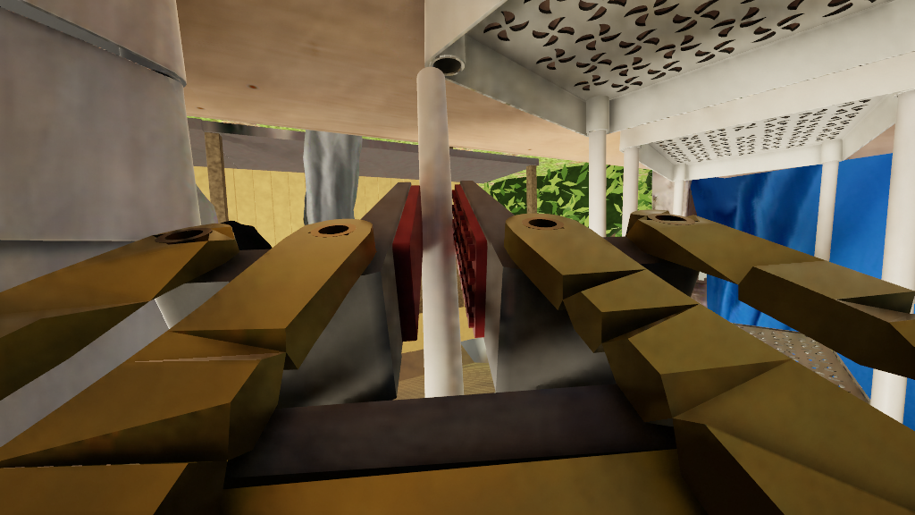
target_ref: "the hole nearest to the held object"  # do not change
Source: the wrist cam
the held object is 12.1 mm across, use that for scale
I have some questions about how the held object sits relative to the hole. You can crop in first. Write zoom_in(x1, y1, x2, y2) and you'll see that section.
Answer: zoom_in(350, 10, 510, 170)
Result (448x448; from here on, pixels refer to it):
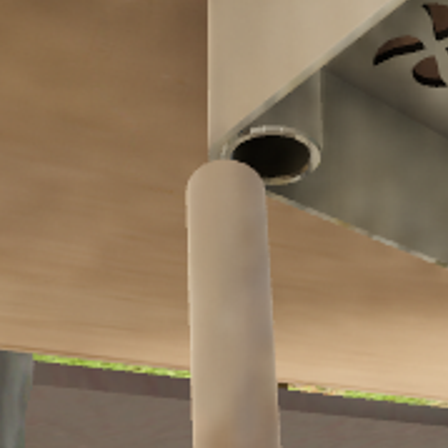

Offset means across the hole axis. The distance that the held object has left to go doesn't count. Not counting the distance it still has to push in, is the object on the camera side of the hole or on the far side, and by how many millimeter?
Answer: On the camera side, 4.8 mm.

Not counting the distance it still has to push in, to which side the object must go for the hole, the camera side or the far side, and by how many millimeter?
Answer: To the far side, 4.8 mm.

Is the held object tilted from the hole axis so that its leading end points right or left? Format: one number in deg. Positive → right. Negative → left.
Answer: -1

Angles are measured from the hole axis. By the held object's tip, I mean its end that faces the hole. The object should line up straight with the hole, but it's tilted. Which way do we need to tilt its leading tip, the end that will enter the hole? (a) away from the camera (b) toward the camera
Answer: b

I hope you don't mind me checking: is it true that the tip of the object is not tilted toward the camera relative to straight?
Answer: Yes

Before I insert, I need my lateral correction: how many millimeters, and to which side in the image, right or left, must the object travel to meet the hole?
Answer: 7.3 mm, right

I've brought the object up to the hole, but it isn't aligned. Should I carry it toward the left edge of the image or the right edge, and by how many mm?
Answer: The right edge, 7.3 mm
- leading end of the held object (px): (226, 192)
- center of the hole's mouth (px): (271, 159)
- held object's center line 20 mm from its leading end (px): (230, 299)
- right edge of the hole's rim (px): (310, 158)
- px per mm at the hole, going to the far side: 3.5
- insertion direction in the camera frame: [-0.03, -1.00, -0.07]
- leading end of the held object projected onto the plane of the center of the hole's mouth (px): (224, 141)
